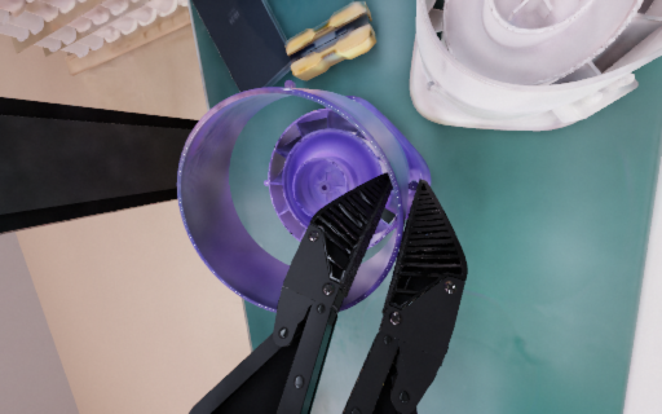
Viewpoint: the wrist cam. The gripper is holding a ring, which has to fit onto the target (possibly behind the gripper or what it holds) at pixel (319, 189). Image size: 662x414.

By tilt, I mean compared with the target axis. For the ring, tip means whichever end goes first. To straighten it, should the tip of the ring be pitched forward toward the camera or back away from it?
The tip should be pitched forward toward the camera.

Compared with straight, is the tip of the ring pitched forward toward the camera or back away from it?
The tip is pitched back away from the camera.

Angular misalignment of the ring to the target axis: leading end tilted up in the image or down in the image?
Up

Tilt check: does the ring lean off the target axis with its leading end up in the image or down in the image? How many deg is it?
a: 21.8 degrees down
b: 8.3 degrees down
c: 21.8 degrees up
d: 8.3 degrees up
d

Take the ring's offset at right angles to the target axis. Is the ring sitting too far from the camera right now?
No

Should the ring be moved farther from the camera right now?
Yes
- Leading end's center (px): [310, 192]
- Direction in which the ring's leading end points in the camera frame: [0.23, -0.31, 0.92]
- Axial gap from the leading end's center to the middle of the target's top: 29.4 mm
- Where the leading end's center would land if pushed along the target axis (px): [327, 186]
